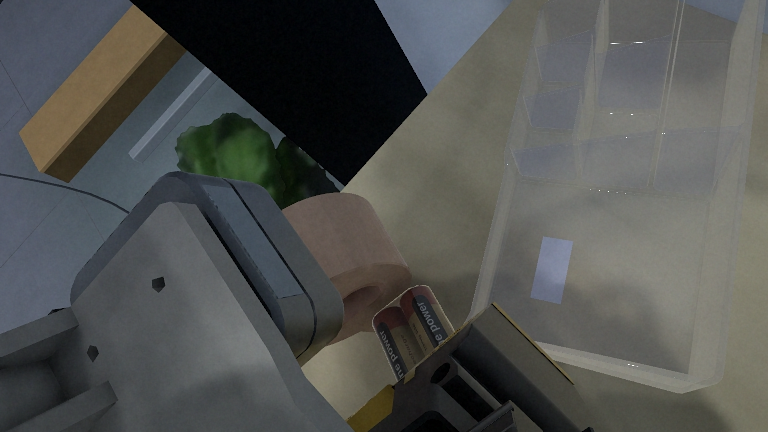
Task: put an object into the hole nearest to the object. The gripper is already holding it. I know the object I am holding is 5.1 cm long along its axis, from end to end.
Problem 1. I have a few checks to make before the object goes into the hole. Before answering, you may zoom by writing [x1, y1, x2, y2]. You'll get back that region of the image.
[260, 142, 550, 432]
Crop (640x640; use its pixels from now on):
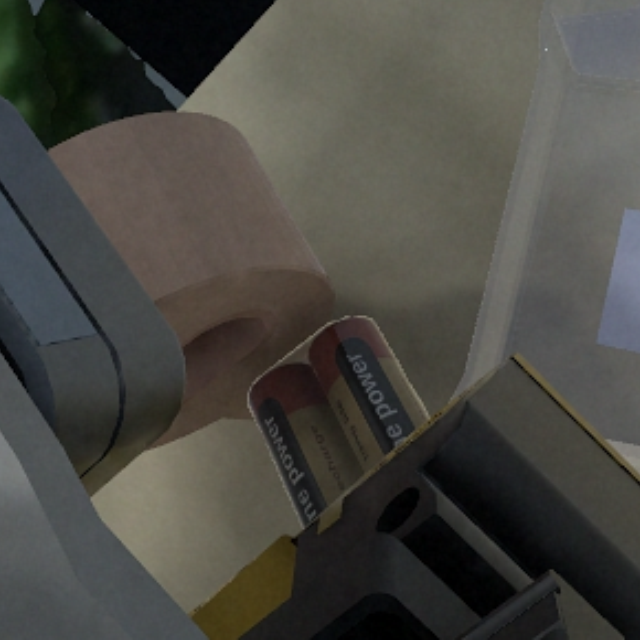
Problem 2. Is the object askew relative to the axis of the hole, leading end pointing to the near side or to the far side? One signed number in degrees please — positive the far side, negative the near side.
11.5
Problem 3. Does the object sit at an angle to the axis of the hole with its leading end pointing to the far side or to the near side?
far side
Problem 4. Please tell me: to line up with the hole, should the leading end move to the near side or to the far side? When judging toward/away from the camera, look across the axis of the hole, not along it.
near side
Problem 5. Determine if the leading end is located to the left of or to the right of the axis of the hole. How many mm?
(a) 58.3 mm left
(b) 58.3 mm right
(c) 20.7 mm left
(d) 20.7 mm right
d
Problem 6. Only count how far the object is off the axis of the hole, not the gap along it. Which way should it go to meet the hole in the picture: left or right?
Left
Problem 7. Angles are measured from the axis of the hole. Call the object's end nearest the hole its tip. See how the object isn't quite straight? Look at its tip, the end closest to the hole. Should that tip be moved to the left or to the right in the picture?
Left
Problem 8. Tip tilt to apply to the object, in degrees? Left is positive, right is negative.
+2.8°
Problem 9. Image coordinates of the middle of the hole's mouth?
(187, 372)
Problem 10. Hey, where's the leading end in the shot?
(309, 356)
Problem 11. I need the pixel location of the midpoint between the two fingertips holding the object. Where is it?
(379, 496)
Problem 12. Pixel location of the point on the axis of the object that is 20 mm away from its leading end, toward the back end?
(354, 446)
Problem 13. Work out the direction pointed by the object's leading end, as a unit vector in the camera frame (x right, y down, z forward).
[-0.37, -0.65, 0.66]
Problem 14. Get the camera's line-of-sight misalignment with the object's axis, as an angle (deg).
58.2 degrees
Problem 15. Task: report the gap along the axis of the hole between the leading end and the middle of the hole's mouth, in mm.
4.6 mm
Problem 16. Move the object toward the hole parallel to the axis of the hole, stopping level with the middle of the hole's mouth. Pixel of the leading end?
(298, 336)
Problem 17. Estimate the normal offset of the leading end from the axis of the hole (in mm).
23.1 mm
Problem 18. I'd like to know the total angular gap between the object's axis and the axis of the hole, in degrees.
11.8 degrees
